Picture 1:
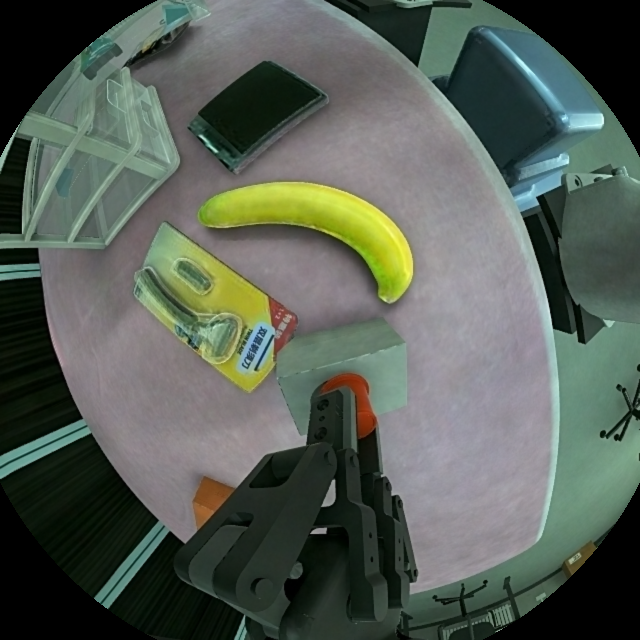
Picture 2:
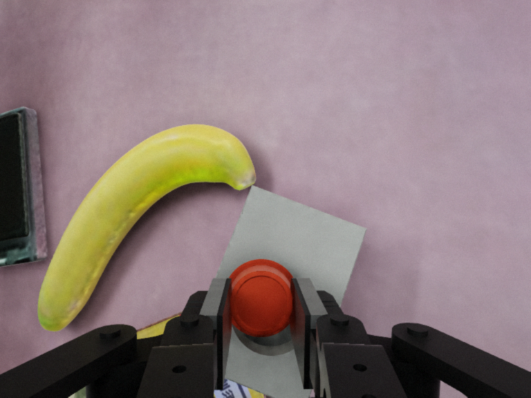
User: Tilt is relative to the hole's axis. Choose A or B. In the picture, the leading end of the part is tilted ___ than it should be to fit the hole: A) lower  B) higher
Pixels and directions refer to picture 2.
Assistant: A

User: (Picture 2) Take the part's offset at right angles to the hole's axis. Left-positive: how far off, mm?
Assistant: 4.3 mm

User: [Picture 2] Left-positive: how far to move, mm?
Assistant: -4.3 mm

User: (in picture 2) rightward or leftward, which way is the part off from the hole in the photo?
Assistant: leftward

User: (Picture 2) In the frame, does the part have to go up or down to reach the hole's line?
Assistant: It has to go down in the frame.
